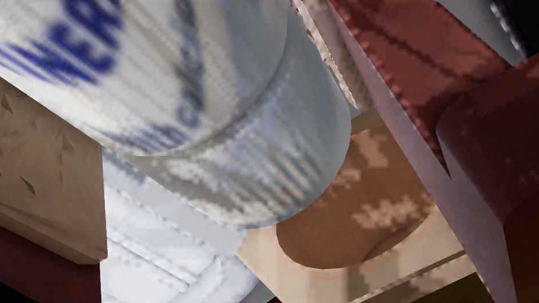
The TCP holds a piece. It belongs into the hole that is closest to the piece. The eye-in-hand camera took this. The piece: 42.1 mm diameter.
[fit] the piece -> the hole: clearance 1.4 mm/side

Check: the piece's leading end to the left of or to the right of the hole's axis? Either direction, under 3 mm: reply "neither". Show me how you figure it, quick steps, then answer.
Leading end at [266, 146], hole at [354, 189]
Gap along the axis ≈ 19.2 mm
Pushed straight in, it lands at [308, 199]
Its miss has a component of 42.9 px to the left
Scale that way ≈ 4.06 px/mm
Offset = 42.9 / 4.06 = 10.6 mm
Answer: Left

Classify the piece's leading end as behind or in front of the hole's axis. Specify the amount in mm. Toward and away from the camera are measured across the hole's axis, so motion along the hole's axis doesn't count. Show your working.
Leading end at [266, 146], hole at [354, 189]
Gap along the axis ≈ 19.2 mm
Pushed straight in, it lands at [308, 199]
Its miss has a component of 19.1 px away from the viewer
Scale that way ≈ 2.38 px/mm
Offset = 19.1 / 2.38 = 8.0 mm
Answer: 8.0 mm behind

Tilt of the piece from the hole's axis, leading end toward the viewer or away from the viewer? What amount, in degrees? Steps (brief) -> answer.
If it were straight, the piece would be seen about 64° from end-on
It's seen about 41° from end-on
Its rear end leans 64 - 41 = 23° toward the viewer, so its leading end points away from the viewer
Answer: 23° away
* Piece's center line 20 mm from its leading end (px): [223, 98]
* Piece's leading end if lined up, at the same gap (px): [313, 131]
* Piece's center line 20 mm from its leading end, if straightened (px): [215, 81]
